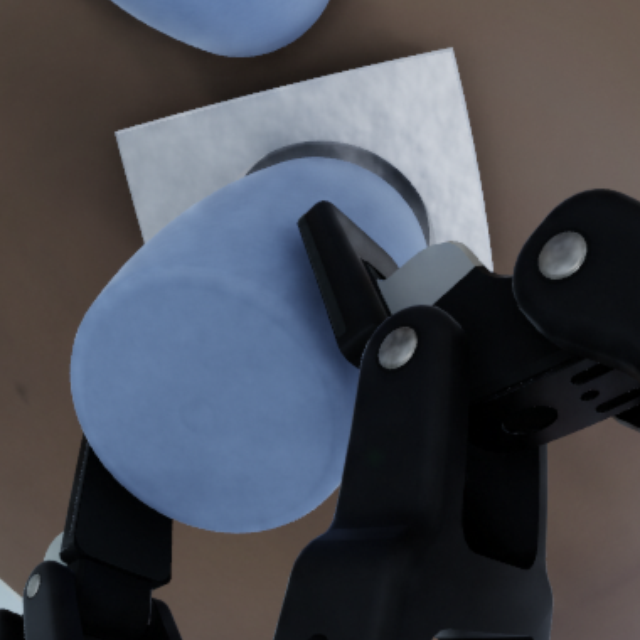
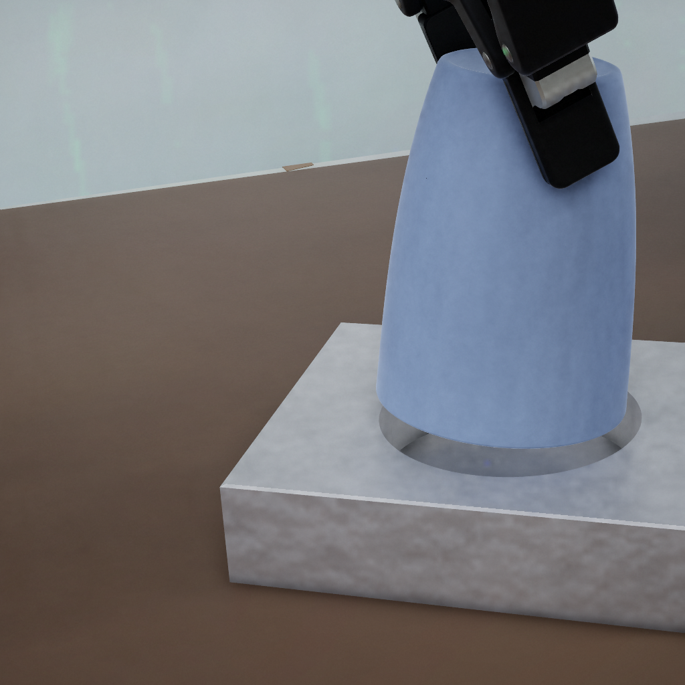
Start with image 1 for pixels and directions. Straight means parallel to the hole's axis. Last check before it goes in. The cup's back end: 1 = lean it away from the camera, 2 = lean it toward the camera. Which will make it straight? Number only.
1
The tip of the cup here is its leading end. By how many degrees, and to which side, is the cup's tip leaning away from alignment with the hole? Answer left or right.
6.1 degrees, right
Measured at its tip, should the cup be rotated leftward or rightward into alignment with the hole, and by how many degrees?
Leftward, 6.1°
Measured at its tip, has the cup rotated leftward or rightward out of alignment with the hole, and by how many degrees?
Rightward, 6.1°
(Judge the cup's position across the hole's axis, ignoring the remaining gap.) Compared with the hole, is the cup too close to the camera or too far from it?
Too far
